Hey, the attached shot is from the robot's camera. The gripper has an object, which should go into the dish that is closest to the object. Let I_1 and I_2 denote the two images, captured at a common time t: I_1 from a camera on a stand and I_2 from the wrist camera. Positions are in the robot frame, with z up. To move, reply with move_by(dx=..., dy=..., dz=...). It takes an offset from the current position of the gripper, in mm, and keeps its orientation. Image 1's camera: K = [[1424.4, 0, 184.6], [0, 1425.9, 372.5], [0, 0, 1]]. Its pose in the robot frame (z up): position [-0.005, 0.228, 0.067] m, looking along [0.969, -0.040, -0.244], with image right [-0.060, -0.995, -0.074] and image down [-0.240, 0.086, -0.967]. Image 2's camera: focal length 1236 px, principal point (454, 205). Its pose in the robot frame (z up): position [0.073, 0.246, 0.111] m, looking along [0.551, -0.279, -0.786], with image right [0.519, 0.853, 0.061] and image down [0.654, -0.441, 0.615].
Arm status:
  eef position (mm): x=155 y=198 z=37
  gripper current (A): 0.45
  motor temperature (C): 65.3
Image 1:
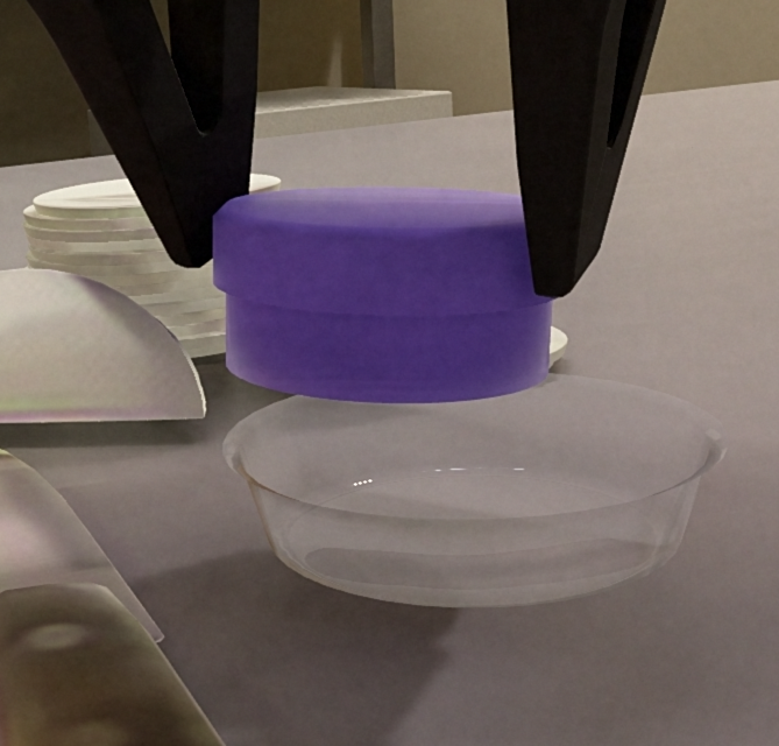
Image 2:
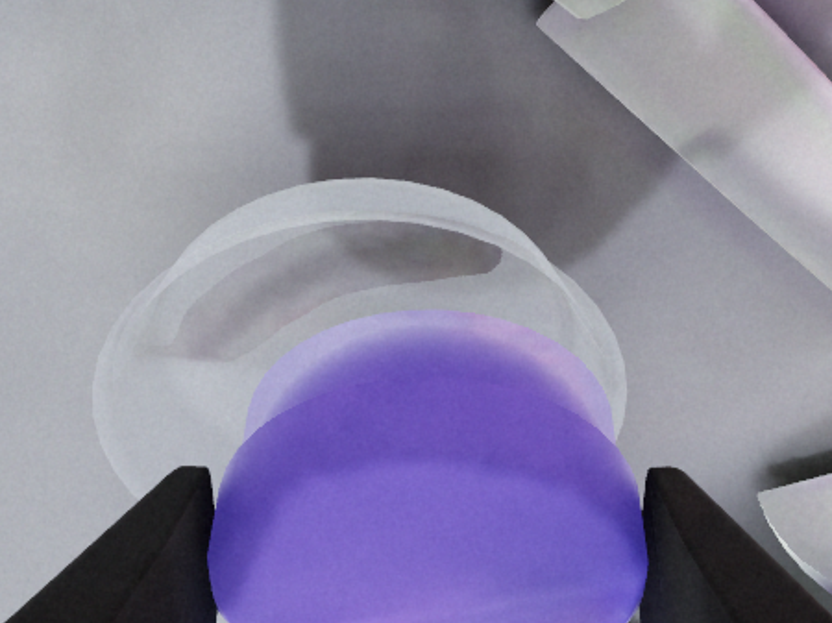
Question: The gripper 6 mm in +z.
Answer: move_by(dx=0, dy=0, dz=6)
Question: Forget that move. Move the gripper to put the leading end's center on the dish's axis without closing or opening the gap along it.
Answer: move_by(dx=3, dy=-10, dz=0)
